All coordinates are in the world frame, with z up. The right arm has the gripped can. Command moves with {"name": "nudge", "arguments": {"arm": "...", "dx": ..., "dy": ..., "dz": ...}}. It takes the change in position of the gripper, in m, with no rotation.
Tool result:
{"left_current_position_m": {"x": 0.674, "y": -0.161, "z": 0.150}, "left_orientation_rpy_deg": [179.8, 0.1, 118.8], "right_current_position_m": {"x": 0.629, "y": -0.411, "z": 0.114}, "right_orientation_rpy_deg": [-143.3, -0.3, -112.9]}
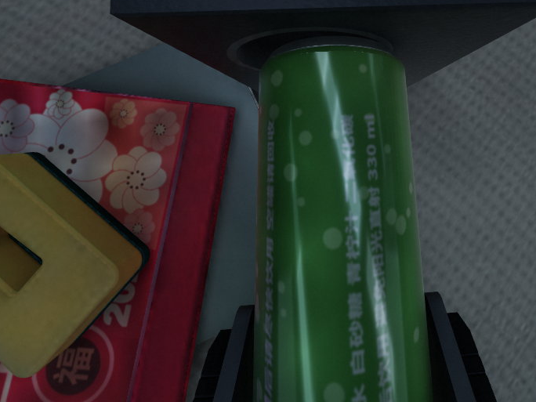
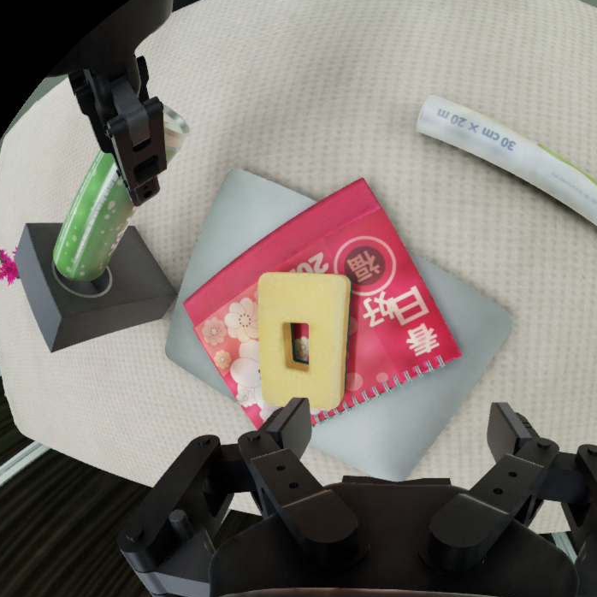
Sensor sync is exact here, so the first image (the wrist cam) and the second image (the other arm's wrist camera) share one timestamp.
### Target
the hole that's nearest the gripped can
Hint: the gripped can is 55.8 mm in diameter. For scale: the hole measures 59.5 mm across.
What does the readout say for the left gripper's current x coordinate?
0.674 m
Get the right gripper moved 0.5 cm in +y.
{"name": "nudge", "arguments": {"arm": "right", "dx": 0.000, "dy": 0.005, "dz": 0.000}}
